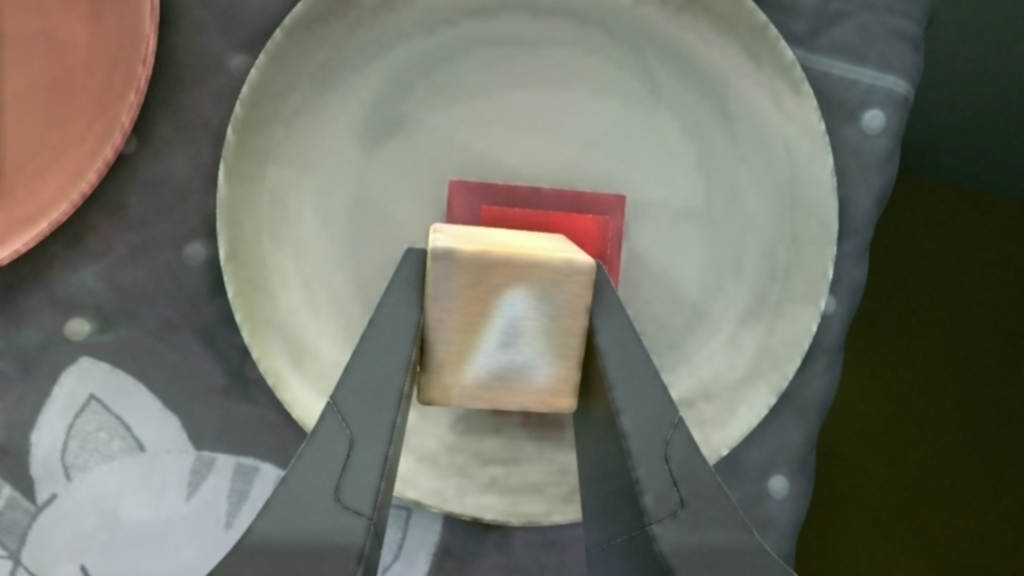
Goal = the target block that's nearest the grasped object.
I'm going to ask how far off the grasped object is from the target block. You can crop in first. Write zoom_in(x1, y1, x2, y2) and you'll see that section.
zoom_in(250, 0, 700, 450)
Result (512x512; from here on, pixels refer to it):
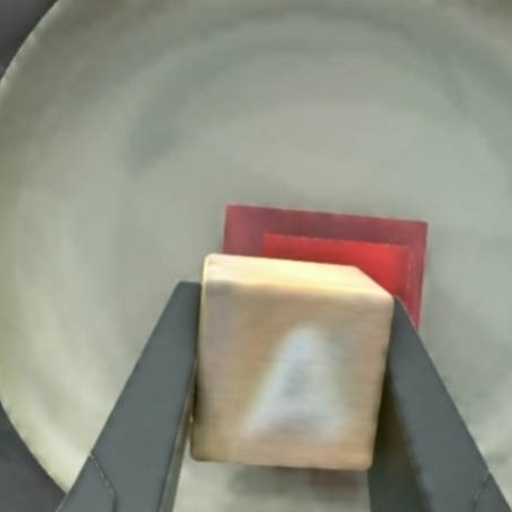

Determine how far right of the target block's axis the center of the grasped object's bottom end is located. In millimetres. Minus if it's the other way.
-11.4

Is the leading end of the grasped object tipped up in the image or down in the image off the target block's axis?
up

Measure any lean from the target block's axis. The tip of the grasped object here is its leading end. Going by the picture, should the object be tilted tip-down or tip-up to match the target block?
tip-down

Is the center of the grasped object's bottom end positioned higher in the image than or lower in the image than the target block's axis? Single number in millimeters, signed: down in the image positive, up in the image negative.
3.9

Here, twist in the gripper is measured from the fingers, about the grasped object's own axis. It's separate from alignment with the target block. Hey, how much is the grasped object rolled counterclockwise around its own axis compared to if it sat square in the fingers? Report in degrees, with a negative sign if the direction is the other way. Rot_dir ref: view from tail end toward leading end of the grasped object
-1

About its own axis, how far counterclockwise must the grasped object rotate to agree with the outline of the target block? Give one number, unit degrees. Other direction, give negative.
0

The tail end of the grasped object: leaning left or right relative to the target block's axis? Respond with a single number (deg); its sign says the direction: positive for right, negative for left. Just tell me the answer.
4

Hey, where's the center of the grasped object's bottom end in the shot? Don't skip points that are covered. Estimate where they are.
(275, 334)

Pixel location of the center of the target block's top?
(332, 313)

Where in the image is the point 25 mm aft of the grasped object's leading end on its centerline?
(288, 373)

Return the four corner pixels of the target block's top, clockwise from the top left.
(264, 232), (412, 245), (399, 393), (251, 381)

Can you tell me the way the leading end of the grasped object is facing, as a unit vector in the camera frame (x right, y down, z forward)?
[-0.11, -0.24, 0.97]

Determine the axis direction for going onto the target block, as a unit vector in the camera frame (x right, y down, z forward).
[-0.04, -0.03, 1.00]

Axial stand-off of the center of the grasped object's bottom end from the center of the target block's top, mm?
Unclear when looking along the axis: roughly 0 to 9 mm. A side view would help.

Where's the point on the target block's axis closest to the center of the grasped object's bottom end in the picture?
(335, 314)

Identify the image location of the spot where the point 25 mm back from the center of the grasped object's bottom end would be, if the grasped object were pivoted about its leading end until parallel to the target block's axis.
(277, 340)

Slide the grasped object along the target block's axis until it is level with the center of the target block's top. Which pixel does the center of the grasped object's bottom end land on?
(275, 333)
